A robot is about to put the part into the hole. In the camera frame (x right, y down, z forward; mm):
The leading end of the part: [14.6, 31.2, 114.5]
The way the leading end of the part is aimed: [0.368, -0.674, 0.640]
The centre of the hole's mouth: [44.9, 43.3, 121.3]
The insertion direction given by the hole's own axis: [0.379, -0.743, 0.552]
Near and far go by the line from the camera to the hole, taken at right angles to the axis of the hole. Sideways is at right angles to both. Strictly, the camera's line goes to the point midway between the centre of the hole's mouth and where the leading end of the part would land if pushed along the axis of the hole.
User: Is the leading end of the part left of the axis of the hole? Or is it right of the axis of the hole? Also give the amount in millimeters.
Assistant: 28.6 mm left
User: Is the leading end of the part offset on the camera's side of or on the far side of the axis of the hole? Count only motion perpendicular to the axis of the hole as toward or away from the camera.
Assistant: Camera's side
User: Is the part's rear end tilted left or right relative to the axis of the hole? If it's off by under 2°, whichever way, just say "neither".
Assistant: neither
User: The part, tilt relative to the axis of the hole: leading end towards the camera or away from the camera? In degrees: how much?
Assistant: 6° away
